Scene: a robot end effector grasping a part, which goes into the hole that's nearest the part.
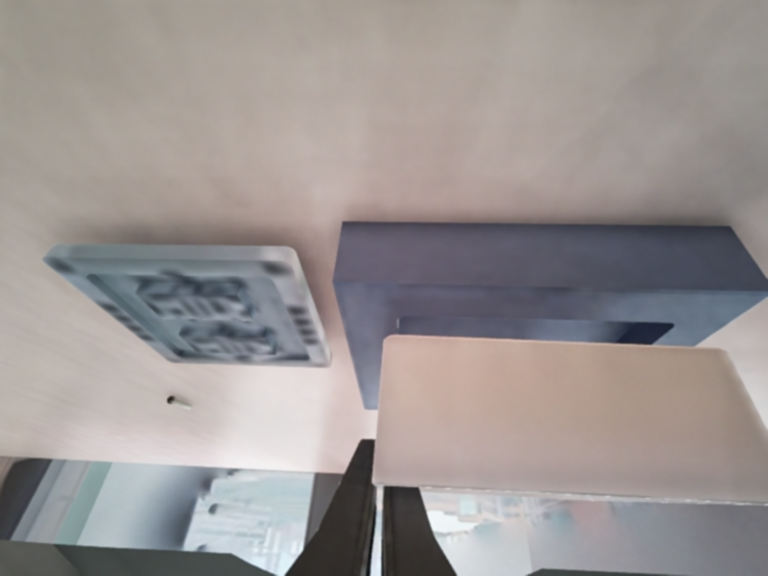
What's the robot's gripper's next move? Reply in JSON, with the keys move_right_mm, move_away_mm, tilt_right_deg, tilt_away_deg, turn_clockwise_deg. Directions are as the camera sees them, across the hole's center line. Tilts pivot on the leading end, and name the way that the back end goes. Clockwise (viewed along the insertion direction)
{"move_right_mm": -0.5, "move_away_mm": 23.6, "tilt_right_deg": 1, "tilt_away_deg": -6, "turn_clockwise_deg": -2}
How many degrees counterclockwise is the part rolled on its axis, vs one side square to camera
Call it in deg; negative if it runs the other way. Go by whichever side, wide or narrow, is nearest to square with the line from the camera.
-18
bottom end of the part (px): (506, 385)
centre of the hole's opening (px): (503, 372)
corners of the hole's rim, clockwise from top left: (397, 315), (679, 322), (570, 409), (397, 402)
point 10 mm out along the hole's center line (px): (506, 396)
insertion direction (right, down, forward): [0.05, -0.81, 0.58]
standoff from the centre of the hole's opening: 14.0 mm
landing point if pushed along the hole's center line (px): (500, 347)
